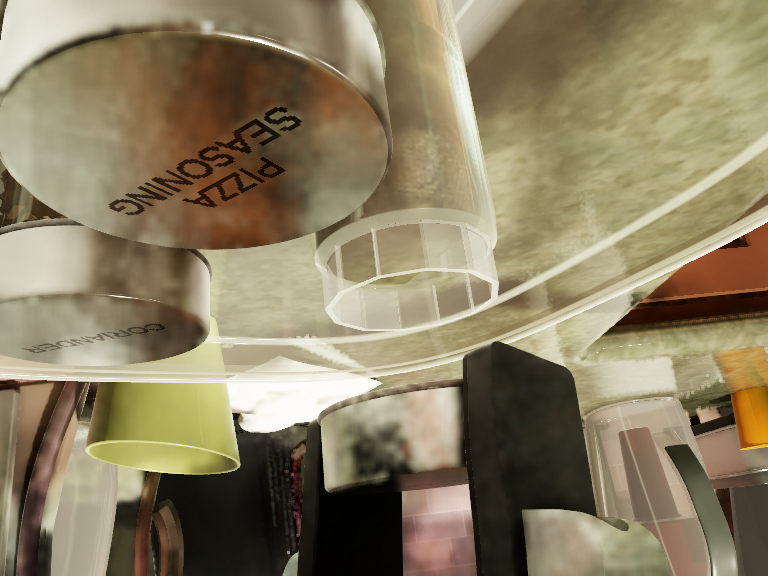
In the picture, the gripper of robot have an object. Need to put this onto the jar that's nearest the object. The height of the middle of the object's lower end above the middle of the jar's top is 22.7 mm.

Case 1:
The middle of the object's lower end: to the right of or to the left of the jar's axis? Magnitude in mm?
0.5 mm right
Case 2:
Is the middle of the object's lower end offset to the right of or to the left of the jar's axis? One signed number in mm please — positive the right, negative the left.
0.5
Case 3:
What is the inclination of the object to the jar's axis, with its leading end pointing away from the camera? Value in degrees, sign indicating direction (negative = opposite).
1
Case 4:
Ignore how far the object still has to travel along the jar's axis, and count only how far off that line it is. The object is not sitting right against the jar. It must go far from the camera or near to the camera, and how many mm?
Far from the camera, by 2.1 mm.
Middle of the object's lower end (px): [430, 406]
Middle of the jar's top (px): [412, 303]
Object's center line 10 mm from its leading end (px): [437, 458]
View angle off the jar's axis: 70°
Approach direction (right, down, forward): [-0.11, -0.92, 0.37]
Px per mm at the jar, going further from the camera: 1.6
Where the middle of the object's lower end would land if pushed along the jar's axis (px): [414, 300]
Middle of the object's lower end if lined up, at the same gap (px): [427, 408]
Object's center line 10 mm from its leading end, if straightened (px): [437, 458]
